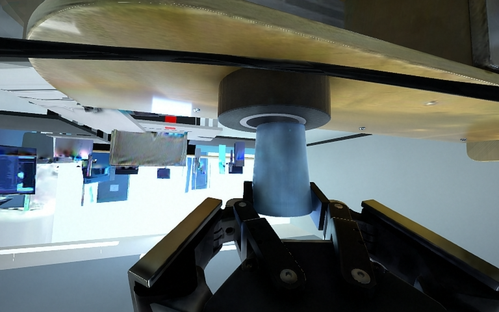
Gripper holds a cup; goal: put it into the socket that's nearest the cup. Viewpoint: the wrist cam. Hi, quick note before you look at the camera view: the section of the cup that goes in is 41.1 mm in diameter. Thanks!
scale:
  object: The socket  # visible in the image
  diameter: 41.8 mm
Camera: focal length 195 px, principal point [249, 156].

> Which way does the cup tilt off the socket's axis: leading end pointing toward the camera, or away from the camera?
toward

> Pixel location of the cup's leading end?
[280, 126]

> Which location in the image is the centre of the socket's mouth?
[272, 123]

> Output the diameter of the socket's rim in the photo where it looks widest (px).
53 px

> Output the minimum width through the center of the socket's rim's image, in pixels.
13 px

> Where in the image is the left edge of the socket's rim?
[246, 123]

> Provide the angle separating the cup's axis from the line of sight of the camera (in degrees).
81°

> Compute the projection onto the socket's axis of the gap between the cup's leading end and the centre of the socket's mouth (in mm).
1.9 mm

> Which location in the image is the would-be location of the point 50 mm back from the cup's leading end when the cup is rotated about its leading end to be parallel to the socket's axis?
[279, 189]

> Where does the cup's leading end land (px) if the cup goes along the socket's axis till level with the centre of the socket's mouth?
[280, 123]
